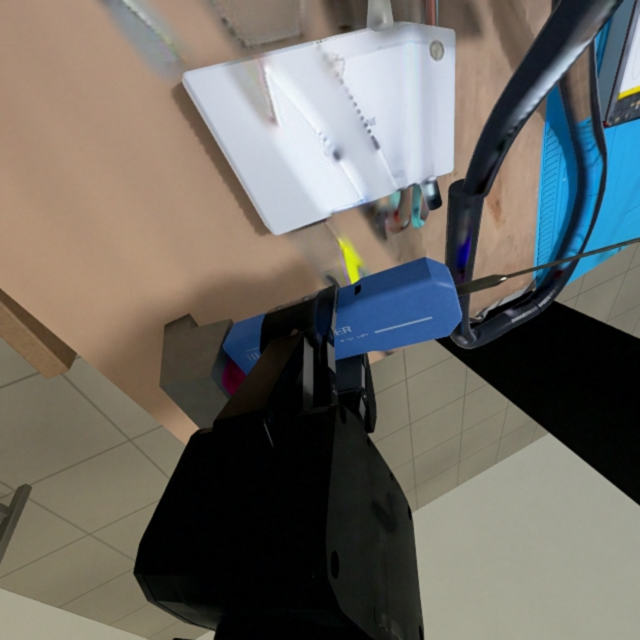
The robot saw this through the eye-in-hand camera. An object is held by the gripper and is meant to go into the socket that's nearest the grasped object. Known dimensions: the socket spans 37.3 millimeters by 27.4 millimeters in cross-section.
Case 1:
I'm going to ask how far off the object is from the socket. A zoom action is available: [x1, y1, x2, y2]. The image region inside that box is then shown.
[170, 200, 420, 450]
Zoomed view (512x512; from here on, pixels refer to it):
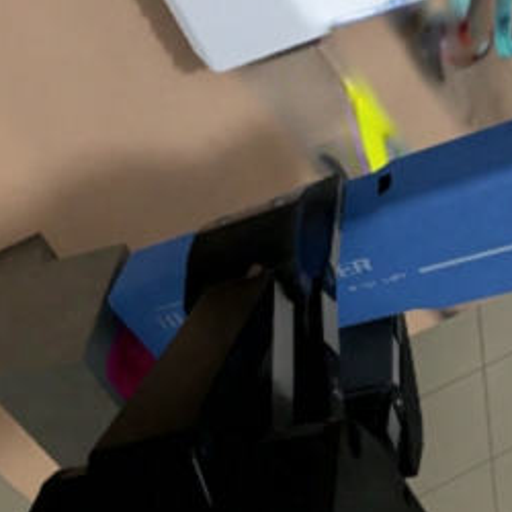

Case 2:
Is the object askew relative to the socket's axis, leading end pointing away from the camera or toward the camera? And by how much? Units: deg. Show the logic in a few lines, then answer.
If it were straight, the object would be seen about 64° from end-on
It's seen about 54° from end-on
Its back end leans 64 - 54 = 10° toward the camera, so its leading end points away from the camera
Answer: away, 10°

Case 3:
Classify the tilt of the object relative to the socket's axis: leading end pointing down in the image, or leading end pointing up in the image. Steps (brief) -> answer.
Leading end at (145, 311)
50 mm back along its center line: (279, 273)
If it were straight, that would be at (290, 279)
The difference has a component of 6.0 px up in the image
At about 3.24 px/mm, that's 6.0 / 3.24 = 1.9 mm
Its back end leans asin(1.9 / 50) = 2° that way, so its leading end points down in the image
Answer: down
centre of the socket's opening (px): (146, 376)
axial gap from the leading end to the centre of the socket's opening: 4.9 mm
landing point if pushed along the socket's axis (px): (132, 314)
